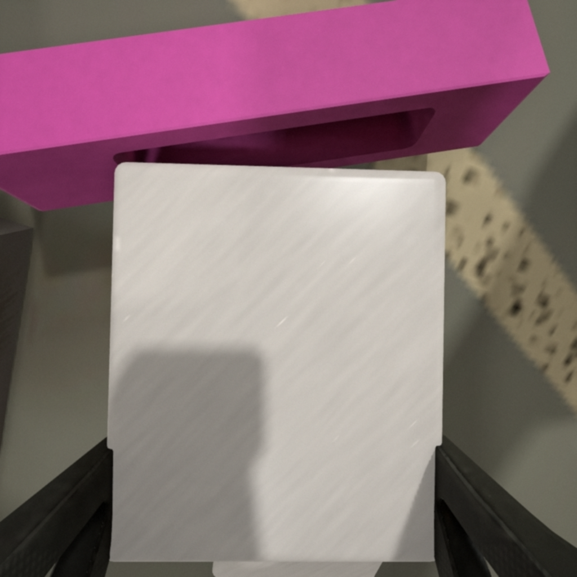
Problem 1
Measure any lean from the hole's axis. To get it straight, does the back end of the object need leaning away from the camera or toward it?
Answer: Toward the camera
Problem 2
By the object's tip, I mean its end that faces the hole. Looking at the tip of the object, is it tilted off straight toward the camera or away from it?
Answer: Toward
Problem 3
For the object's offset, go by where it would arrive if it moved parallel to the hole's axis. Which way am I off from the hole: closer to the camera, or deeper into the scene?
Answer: Closer to the camera.
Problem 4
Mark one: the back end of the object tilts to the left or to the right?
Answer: left
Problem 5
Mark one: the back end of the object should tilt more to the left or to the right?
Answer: right
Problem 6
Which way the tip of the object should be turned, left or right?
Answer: It should be turned to the left.
